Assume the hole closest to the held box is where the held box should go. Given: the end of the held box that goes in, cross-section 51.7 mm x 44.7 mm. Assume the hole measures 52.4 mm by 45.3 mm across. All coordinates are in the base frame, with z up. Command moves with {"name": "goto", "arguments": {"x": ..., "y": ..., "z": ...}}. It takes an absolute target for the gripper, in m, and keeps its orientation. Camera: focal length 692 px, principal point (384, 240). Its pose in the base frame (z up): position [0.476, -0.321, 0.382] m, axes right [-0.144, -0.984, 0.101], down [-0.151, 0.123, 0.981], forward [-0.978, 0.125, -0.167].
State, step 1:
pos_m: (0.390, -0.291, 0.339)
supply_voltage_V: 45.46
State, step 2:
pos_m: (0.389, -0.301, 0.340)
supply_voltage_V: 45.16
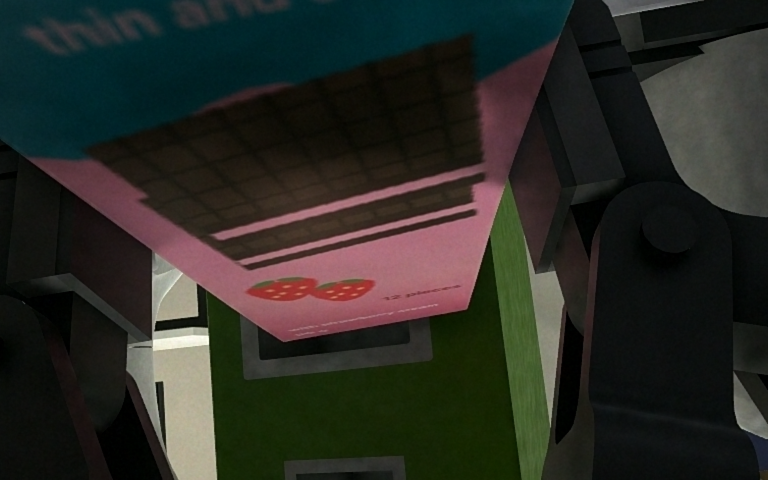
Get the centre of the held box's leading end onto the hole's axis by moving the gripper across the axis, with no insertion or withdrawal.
{"name": "goto", "arguments": {"x": 0.384, "y": -0.281, "z": 0.345}}

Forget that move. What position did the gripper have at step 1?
(0.390, -0.291, 0.339)

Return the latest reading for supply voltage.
45.16 V

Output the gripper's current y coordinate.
-0.301
